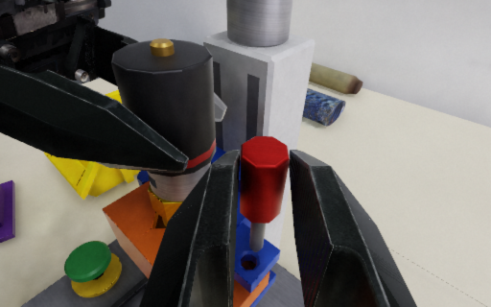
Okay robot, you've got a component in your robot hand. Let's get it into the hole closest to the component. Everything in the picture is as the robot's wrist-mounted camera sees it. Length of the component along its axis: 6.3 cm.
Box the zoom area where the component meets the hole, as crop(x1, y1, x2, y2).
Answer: crop(220, 180, 320, 280)
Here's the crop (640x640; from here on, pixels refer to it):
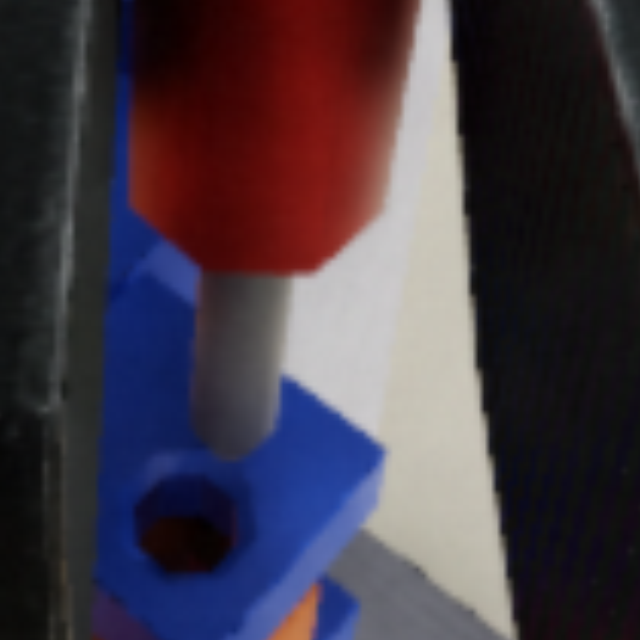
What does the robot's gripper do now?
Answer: Tilt the component's top 3° away from the camera, pivoting on its leading end. Shift the component 2.8 mm left and 4.9 mm toward the camera. Then guide it straight in.
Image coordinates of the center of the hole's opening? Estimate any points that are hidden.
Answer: (187, 514)
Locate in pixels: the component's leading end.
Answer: (229, 446)
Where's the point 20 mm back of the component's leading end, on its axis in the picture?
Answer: (243, 295)
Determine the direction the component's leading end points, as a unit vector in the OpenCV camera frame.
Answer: [-0.02, 0.74, 0.68]
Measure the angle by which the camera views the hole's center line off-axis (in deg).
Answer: 29
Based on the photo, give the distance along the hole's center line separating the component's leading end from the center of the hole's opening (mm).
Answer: 1.2
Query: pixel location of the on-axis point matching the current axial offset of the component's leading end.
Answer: (187, 505)
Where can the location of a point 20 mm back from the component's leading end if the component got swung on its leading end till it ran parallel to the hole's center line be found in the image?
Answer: (242, 280)
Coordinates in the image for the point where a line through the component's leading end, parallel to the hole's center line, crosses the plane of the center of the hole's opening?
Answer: (228, 455)
